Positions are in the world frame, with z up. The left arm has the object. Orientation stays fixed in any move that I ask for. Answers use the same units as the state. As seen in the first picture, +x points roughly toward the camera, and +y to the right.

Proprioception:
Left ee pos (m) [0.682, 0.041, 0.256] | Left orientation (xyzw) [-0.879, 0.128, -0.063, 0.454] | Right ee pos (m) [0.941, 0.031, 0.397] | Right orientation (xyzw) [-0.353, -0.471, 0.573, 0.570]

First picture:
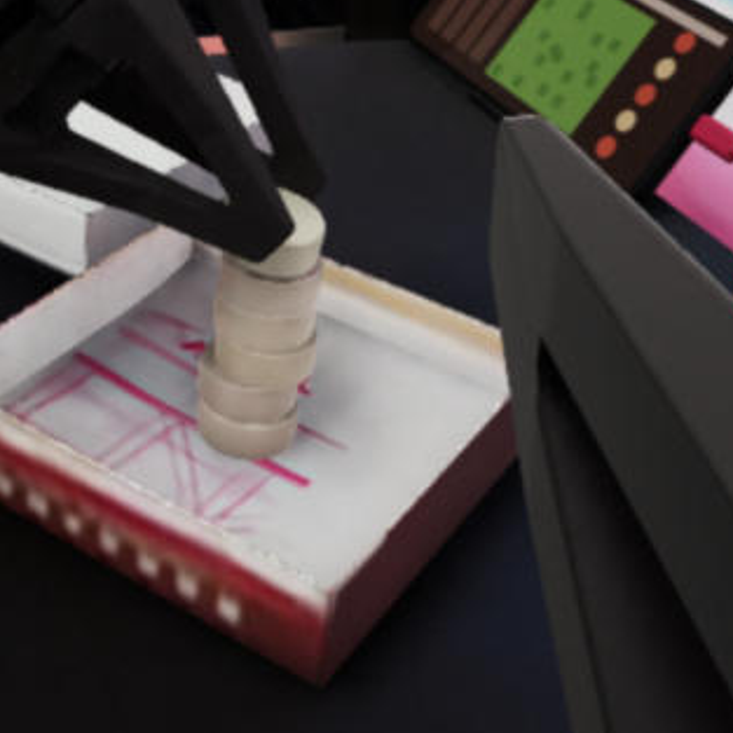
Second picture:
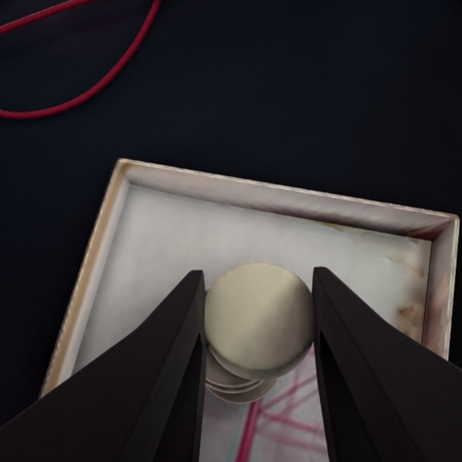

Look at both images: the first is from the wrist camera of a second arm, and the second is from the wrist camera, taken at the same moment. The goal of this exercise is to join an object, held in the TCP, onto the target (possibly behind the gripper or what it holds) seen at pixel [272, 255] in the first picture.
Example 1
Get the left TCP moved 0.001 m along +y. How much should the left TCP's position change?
[0.000, 0.001, 0.000]

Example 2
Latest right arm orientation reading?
[-0.353, -0.471, 0.573, 0.570]

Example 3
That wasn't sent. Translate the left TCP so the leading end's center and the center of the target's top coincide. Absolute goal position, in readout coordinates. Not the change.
[0.675, 0.043, 0.250]
